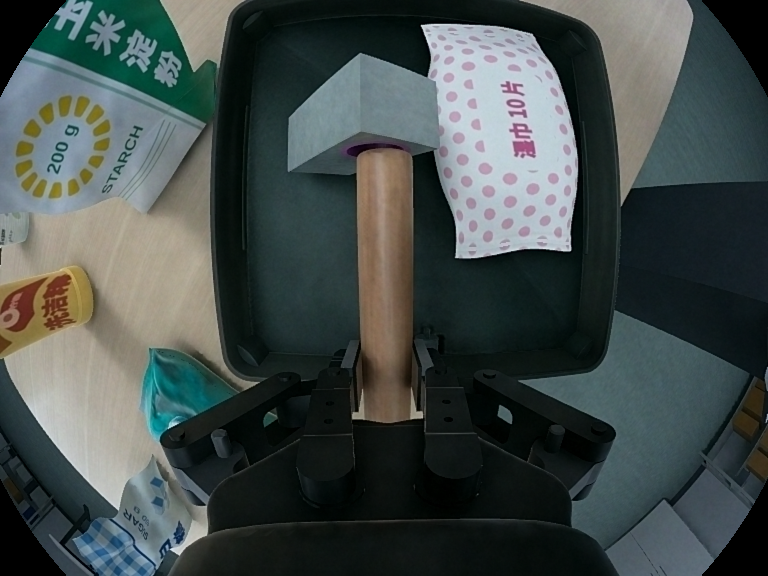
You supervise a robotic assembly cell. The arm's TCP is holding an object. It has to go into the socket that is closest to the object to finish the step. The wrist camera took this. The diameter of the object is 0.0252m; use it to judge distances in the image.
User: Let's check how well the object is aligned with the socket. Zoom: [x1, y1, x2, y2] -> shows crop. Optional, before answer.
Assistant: [300, 100, 560, 360]
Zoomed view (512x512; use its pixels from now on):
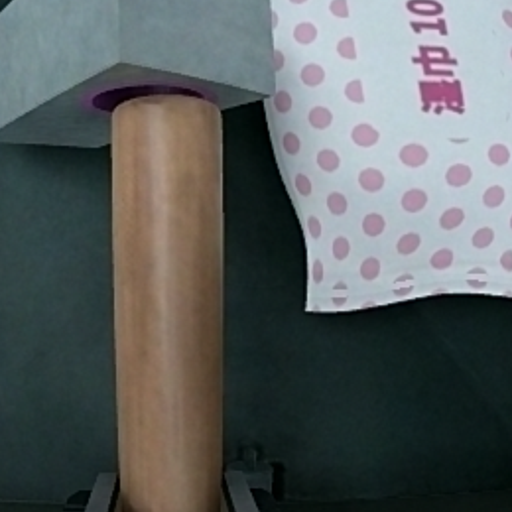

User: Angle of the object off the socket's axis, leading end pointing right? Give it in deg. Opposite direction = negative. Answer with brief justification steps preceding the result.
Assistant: Leading end at [166, 107]
50 mm back along its center line: [168, 320]
If it were straight, that would be at [170, 319]
The difference has a component of 2.0 px left
At about 4.31 px/mm, that's 2.0 / 4.31 = 0.5 mm
Its back end leans asin(0.5 / 50) = 1° that way, so its leading end points right
Answer: 1

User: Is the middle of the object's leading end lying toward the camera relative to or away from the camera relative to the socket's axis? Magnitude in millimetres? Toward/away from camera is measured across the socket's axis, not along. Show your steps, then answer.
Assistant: Leading end at [166, 107], socket at [148, 101]
Gap along the axis ≈ 2.5 mm
Pushed straight in, it lands at [166, 97]
Its miss has a component of 3.3 px toward the camera
Scale that way ≈ 1.09 px/mm
Offset = 3.3 / 1.09 = 3.0 mm
Answer: Toward, 3.0 mm

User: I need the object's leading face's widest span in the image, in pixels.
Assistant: 107 px

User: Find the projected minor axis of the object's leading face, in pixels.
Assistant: 28 px

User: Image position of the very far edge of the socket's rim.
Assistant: [149, 114]

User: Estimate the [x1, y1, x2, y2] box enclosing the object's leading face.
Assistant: [112, 92, 219, 120]

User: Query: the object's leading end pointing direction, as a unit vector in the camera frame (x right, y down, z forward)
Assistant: [-0.01, -0.98, -0.18]

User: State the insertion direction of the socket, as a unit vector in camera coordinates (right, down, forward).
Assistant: [-0.02, -0.98, -0.20]

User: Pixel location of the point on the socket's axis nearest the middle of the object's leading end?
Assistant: [148, 110]

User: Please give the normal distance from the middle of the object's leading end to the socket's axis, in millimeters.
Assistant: 5.1 mm
